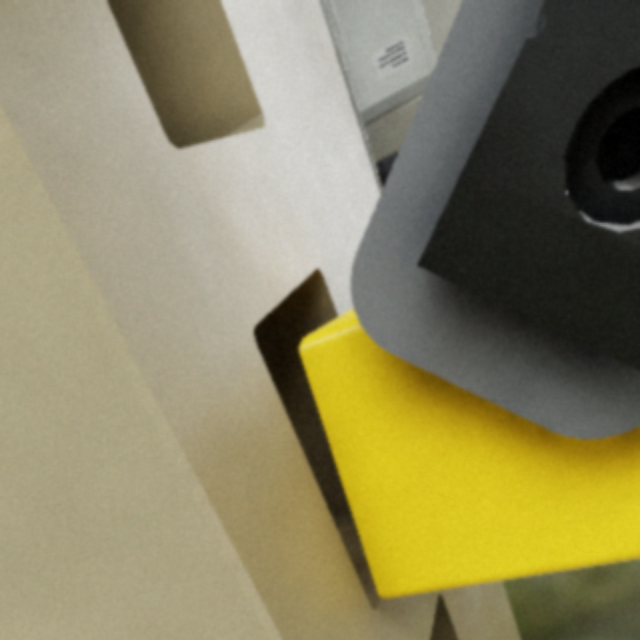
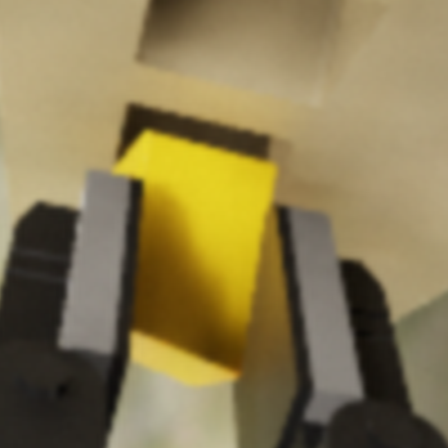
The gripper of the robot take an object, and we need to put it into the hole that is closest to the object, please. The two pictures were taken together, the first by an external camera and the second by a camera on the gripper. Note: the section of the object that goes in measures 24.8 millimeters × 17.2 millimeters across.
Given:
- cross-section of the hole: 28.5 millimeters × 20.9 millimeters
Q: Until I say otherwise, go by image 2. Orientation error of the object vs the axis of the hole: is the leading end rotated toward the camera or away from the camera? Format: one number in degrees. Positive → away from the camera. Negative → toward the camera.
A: -2
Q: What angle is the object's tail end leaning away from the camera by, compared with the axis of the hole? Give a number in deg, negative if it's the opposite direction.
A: +2
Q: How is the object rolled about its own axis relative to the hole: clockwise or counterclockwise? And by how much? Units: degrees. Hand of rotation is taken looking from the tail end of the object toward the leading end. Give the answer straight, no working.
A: 8 degrees clockwise
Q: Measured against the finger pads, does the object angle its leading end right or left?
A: Right
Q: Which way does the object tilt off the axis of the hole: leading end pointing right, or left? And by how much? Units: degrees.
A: 1 degree left
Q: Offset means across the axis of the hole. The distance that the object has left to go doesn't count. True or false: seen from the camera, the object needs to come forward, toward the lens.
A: True
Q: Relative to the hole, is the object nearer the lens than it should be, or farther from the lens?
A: Farther
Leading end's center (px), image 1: [364, 450]
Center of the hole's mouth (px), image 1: [346, 436]
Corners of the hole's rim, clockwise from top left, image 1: [250, 330], [319, 265], [408, 505], [375, 616]
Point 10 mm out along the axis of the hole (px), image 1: [448, 406]
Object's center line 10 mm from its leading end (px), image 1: [469, 423]
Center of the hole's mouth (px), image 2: [198, 155]
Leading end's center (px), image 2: [190, 167]
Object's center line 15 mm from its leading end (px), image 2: [167, 278]
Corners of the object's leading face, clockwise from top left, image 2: [147, 128], [280, 163], [226, 201], [111, 172]
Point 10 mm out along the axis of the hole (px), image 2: [182, 228]
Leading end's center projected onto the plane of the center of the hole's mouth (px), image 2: [192, 158]
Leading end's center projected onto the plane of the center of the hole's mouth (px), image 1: [351, 454]
